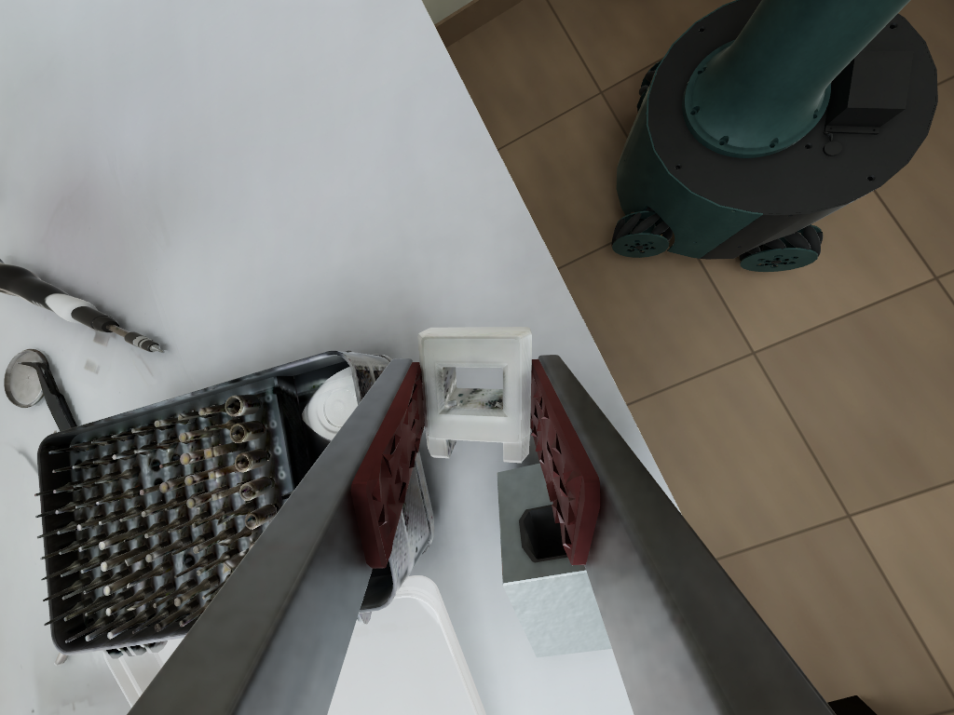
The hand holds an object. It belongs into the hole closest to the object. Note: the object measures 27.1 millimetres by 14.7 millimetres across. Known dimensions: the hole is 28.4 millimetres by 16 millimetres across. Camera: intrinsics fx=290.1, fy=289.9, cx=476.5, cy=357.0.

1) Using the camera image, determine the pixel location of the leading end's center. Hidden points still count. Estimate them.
(478,451)
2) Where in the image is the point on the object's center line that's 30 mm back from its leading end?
(474,343)
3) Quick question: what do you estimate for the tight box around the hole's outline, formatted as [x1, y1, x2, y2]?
[523, 498, 619, 558]
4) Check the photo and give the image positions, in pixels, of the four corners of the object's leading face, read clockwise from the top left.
(437,438), (527,443), (528,467), (425,460)
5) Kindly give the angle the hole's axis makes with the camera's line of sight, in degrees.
34°
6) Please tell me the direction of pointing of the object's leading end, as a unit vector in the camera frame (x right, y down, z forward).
[0.03, 0.97, 0.25]
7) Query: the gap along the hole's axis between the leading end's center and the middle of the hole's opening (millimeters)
37.5 mm
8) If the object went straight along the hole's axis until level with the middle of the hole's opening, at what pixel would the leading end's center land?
(513,538)
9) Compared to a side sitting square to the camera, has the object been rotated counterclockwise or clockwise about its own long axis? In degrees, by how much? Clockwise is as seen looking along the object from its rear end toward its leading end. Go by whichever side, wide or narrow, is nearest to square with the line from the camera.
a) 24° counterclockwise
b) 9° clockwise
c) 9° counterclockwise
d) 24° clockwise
b
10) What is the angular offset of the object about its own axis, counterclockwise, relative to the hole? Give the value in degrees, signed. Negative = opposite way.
-6
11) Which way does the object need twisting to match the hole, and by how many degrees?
Counterclockwise, 6°
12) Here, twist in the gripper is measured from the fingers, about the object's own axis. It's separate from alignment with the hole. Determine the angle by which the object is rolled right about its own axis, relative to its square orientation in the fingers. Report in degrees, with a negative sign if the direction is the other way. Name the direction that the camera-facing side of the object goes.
-9
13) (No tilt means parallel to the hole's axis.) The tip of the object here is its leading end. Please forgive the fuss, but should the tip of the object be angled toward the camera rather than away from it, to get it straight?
No
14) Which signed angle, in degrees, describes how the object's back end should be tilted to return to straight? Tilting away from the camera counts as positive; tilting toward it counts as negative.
-8°
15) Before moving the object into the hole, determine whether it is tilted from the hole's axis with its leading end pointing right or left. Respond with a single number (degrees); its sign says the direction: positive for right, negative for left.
-17
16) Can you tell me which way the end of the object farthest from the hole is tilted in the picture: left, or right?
Right
